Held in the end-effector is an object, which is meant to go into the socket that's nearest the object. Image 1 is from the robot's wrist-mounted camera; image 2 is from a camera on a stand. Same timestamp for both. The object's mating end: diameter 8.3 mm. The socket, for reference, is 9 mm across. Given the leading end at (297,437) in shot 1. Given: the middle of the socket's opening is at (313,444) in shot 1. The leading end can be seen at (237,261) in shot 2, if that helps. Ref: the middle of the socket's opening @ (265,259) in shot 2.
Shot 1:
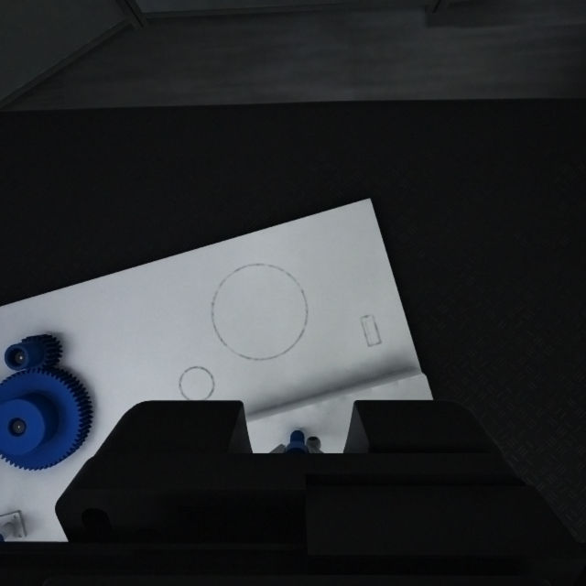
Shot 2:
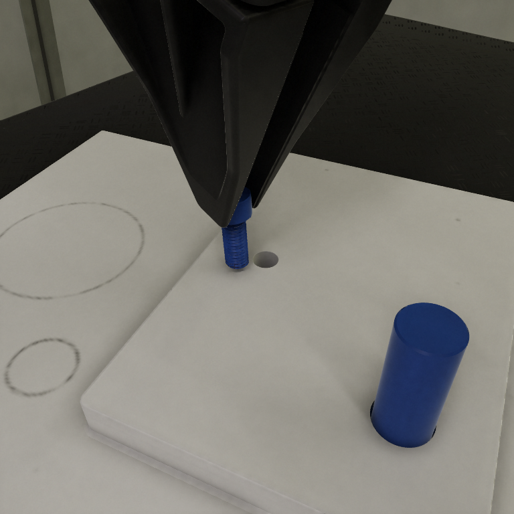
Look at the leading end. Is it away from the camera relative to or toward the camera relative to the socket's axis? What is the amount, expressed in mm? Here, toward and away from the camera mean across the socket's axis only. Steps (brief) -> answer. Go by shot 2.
Shot 2: leading end at (237,261), socket at (265,259)
Shot 1: leading end at (297,437), socket at (313,444)
Let g be the gap along the axis, d the offset away from shot 2's camera, and s the offset to the right in shot 2
s ≈ -10.0 mm
In shot 2 it looks -1.0 mm out along the axis: 0.76 g + 0.65 d + 0.02 s = -1.0
In shot 1 it looks -4.3 mm out along the axis: 0.44 g - 0.54 d + 0.71 s = -4.3
Solving: g = 2.0 mm, d = -3.6 mm
Answer: 3.6 mm toward
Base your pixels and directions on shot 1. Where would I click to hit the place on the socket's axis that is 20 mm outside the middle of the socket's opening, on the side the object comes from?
(314,463)
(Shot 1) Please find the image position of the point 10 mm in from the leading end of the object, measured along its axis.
(296,444)
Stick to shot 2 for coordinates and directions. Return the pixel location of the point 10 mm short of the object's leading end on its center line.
(234,238)
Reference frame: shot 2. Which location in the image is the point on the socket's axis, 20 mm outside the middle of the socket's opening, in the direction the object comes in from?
(265,213)
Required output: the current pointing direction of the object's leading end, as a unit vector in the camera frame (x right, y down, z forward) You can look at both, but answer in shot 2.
[0.06, 0.77, 0.63]
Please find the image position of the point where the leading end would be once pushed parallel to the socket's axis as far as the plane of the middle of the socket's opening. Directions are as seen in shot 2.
(237,266)
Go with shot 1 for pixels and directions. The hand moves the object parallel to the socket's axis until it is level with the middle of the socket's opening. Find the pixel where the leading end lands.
(297,435)
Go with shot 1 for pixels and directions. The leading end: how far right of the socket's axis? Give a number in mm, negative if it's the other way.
-9.2
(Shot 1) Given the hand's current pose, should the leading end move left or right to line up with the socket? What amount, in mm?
9.2 mm right
